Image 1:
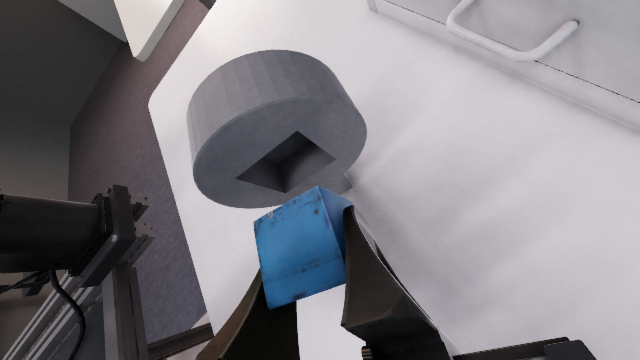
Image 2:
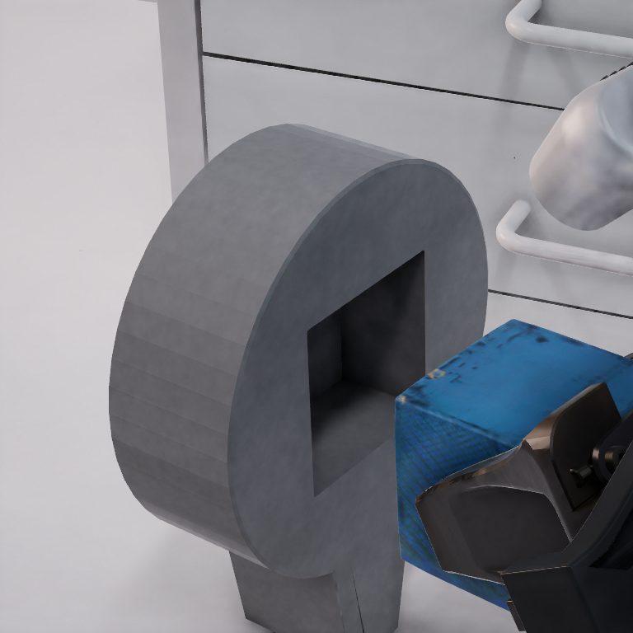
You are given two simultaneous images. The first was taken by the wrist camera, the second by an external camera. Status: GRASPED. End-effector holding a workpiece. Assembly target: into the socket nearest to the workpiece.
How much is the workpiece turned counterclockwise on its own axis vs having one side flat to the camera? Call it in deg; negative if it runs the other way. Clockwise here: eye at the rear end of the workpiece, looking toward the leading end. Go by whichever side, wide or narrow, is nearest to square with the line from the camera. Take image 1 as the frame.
29

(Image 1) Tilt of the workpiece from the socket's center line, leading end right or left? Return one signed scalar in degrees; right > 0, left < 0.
4

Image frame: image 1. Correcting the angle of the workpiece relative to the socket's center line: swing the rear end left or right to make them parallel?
Right

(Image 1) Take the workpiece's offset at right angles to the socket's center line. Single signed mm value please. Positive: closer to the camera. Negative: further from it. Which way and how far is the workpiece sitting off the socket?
-8.1

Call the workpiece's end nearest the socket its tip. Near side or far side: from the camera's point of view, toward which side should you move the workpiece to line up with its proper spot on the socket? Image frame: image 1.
Near side

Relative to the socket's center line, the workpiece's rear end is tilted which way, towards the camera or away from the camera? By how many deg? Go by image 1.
0°

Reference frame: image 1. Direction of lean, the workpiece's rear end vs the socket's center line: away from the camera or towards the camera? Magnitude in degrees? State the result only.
0°
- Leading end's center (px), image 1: (306, 210)
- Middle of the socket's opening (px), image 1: (290, 168)
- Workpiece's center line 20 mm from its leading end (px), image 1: (314, 238)
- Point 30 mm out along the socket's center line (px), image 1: (304, 205)
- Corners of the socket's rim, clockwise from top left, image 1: (234, 178), (297, 130), (336, 159), (285, 193)
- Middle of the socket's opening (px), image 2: (369, 372)
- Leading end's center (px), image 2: (455, 437)
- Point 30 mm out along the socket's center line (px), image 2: (462, 407)
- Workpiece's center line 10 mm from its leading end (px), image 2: (486, 449)
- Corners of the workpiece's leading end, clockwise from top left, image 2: (391, 396), (512, 315), (512, 473), (397, 560)
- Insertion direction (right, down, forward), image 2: [-0.79, -0.28, 0.54]
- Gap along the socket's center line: 30.2 mm
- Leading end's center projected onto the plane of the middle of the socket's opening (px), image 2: (362, 401)
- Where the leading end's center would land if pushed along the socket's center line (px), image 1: (292, 173)

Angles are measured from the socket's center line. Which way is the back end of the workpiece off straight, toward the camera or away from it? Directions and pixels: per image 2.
Toward the camera, by 4°.

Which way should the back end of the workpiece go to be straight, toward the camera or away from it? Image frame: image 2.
Away from the camera, by 4°.
